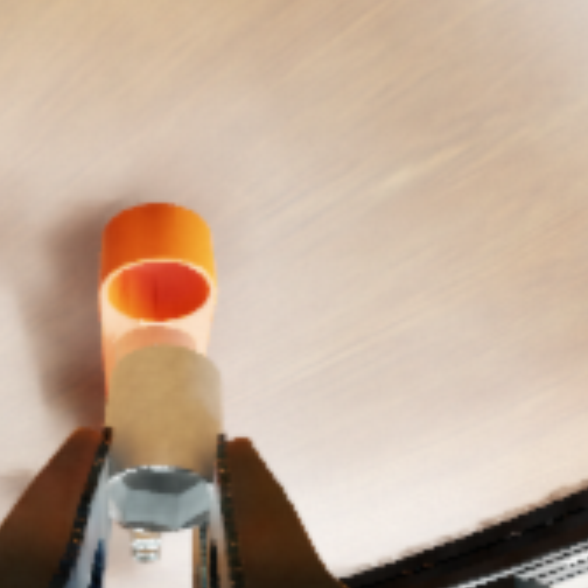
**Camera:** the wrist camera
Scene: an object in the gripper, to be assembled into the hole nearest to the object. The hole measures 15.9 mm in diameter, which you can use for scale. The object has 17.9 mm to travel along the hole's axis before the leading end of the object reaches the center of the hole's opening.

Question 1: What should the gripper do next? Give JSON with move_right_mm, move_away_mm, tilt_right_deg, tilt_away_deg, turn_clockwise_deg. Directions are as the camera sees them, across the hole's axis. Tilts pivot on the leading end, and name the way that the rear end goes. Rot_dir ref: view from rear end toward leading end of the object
{"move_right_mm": -0.6, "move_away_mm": 3.4, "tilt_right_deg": 3, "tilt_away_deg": 14, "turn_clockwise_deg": 0}
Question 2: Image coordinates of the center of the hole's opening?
(158, 293)
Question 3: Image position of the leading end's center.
(166, 381)
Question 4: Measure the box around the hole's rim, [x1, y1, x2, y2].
[107, 262, 209, 321]
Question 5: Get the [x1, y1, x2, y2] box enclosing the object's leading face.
[110, 341, 222, 417]
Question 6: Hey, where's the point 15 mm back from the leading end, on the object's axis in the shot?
(162, 466)
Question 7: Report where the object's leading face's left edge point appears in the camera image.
(110, 381)
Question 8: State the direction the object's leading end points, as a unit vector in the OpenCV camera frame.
[0.02, -0.61, 0.79]
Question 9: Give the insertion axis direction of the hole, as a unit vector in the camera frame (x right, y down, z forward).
[-0.04, -0.78, 0.63]
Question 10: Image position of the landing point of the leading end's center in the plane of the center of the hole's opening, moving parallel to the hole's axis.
(162, 280)
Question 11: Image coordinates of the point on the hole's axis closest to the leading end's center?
(161, 393)
